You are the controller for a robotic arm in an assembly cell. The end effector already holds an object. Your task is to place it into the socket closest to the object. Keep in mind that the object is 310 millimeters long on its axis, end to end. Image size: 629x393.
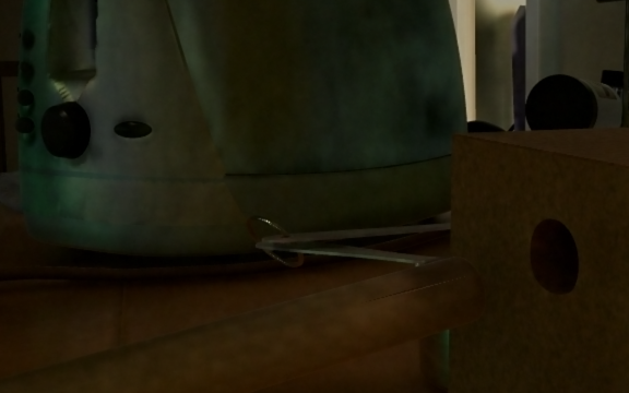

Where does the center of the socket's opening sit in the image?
[553, 258]
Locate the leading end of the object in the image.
[475, 287]
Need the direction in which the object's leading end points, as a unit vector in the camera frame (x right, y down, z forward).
[0.84, -0.20, 0.50]
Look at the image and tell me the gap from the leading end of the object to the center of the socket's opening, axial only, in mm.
15.0 mm
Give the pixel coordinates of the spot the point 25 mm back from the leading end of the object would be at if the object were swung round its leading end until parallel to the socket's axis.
[323, 307]
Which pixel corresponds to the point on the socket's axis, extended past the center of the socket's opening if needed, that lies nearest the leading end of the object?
[474, 268]
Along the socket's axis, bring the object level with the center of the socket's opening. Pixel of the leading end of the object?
[554, 276]
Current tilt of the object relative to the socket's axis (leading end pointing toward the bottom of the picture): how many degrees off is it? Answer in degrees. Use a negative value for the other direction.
-7
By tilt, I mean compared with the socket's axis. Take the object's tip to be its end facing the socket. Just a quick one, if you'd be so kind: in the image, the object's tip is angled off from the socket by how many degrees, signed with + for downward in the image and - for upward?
-7°
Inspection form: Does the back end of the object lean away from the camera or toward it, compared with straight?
The back end leans 2° away from the camera.
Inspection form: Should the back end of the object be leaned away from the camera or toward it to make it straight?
The back end should be leaned 2° toward the camera.
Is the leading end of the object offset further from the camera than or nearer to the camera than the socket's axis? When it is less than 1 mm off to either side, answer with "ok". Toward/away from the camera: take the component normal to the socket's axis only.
ok
